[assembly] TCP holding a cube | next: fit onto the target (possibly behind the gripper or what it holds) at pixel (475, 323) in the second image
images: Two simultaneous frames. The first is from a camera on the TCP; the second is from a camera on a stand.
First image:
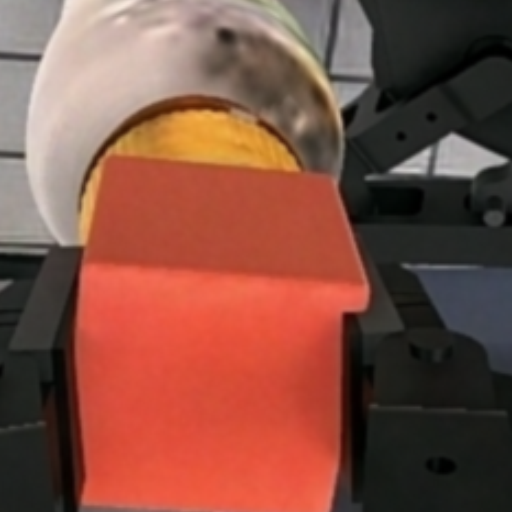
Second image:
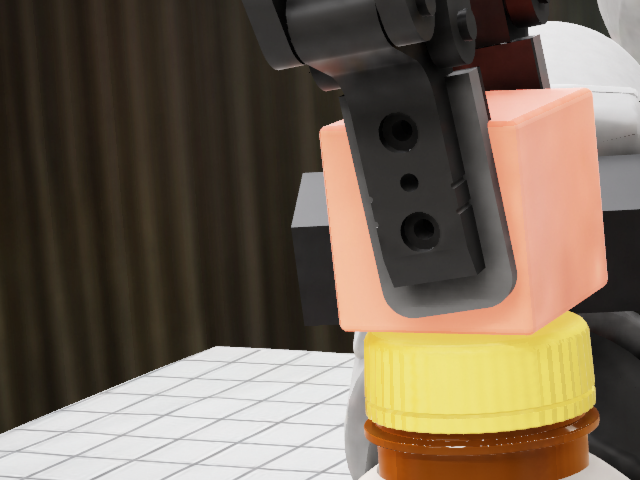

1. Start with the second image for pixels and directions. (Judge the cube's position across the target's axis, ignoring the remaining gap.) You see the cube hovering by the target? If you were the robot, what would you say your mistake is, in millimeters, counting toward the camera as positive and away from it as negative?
-0.7 mm
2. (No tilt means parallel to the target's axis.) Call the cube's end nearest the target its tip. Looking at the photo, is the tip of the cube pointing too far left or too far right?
It's pointing too far right.
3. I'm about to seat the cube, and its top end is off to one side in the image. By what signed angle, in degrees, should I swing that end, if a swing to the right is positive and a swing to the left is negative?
2°
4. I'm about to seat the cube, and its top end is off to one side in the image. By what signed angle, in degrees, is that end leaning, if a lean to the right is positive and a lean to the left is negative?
-2°
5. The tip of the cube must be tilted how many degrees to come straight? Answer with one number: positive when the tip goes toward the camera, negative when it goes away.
+3°
